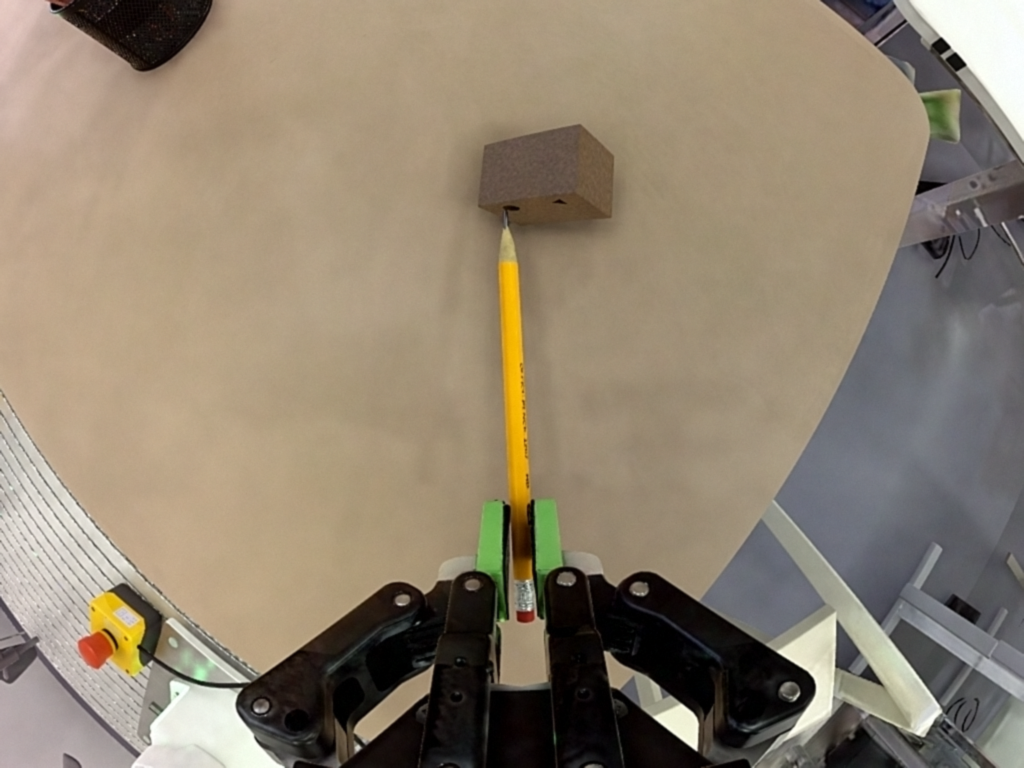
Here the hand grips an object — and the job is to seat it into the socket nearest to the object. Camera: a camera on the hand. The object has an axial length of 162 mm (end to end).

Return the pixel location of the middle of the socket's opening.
(511, 208)
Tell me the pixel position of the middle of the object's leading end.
(505, 209)
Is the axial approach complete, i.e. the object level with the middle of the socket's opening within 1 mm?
yes
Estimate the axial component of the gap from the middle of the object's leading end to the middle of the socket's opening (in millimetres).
1
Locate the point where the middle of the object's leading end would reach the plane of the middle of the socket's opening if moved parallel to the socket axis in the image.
(505, 207)
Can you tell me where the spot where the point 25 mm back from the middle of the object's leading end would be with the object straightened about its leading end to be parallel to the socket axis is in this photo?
(500, 267)
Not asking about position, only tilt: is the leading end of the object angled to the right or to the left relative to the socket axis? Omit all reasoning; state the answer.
left
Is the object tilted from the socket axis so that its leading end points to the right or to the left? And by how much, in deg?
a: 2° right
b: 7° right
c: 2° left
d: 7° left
d
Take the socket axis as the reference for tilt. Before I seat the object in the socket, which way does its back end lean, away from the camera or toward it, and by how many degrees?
Toward the camera, by 14 degrees.
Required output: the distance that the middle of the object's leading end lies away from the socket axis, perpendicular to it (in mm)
2
